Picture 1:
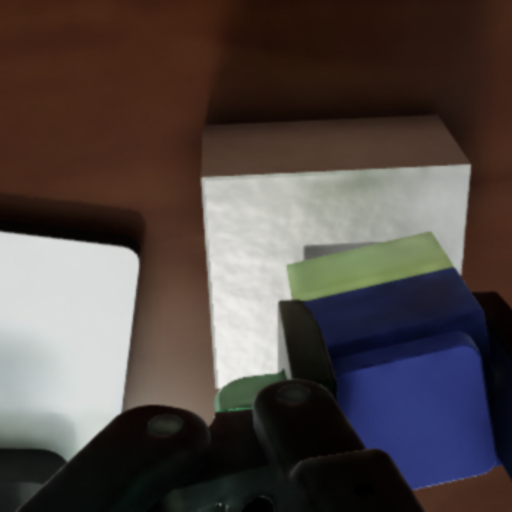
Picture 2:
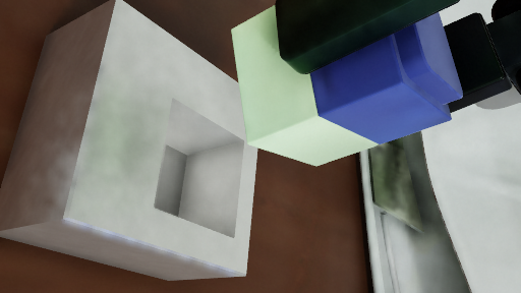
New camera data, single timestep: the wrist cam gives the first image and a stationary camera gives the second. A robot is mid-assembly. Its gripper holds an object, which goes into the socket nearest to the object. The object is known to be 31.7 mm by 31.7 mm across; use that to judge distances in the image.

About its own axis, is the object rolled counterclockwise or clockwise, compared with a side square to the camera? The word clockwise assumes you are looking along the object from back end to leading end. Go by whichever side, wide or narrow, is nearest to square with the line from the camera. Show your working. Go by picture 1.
Across its leading end, its midline runs from (301, 329) to (443, 296)
Square to the camera, that would run from (304, 337) to (441, 288)
So it's rolled about 8° clockwise
Final answer: clockwise

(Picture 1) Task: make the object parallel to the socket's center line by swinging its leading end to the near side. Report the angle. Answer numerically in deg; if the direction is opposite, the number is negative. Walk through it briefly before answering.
If it were straight, the object would be seen about 35° from end-on
It's seen about 27° from end-on
Its back end leans 35 - 27 = 8° to the near side, so its leading end points to the far side
Final answer: 8

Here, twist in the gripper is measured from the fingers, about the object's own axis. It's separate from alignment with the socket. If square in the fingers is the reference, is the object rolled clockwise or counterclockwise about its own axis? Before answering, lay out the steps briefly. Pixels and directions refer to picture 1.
Across its leading end, its midline runs from (301, 329) to (443, 296)
Square in the fingers, that would run from (299, 315) to (444, 310)
So it's rolled about 12° counterclockwise
Final answer: counterclockwise

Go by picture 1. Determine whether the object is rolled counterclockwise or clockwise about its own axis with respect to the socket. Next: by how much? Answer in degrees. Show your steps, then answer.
Across its leading end, its midline runs from (301, 329) to (443, 296)
Matched to the socket, that would run from (299, 316) to (444, 309)
So it's rolled about 11° counterclockwise
Final answer: counterclockwise, 11 deg

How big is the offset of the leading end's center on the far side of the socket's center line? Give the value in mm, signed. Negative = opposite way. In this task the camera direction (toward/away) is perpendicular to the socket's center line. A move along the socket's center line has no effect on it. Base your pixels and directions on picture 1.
-14.2

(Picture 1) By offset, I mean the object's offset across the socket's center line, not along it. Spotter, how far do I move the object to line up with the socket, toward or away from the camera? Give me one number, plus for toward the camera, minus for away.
-14.2 mm
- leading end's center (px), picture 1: (372, 312)
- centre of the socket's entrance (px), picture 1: (367, 298)
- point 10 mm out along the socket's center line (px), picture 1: (374, 320)
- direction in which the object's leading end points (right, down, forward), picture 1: [-0.05, -0.33, 0.94]
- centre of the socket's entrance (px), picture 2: (204, 170)
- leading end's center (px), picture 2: (275, 101)
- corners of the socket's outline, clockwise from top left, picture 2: (172, 97), (244, 140), (234, 238), (153, 207)
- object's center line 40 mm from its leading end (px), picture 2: (416, 39)
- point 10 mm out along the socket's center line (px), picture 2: (230, 164)
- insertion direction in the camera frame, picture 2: [-0.79, 0.19, 0.58]
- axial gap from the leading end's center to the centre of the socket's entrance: 27.2 mm
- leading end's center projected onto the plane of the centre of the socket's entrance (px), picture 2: (201, 123)
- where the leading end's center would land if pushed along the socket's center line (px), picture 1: (354, 252)

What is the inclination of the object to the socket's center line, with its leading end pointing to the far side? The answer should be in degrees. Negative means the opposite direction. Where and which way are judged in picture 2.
-4
